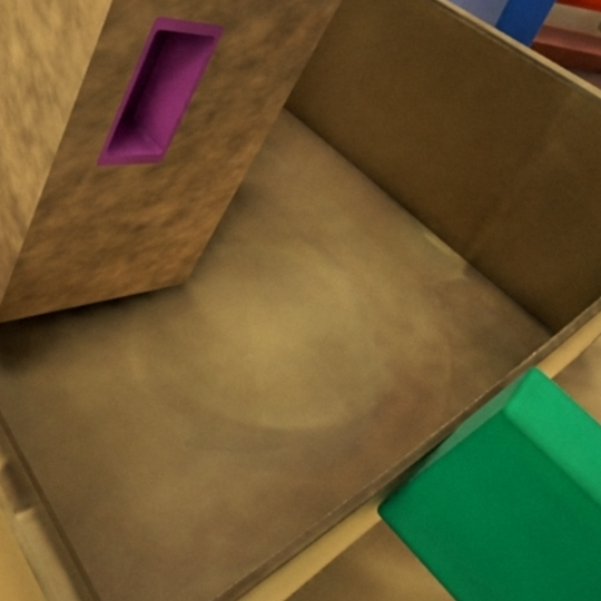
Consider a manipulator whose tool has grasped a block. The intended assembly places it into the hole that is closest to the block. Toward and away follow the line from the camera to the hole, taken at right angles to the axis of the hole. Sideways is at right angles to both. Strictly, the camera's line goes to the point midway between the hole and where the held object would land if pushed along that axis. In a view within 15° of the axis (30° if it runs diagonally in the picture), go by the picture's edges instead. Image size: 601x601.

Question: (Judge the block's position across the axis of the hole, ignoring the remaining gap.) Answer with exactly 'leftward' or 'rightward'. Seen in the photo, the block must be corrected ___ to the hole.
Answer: rightward
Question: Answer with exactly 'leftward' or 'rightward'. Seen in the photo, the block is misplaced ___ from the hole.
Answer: leftward
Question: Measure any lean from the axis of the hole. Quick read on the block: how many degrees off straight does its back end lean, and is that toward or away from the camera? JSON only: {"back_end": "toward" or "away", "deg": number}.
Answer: {"back_end": "away", "deg": 10}
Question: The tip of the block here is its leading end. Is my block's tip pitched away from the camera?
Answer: No.
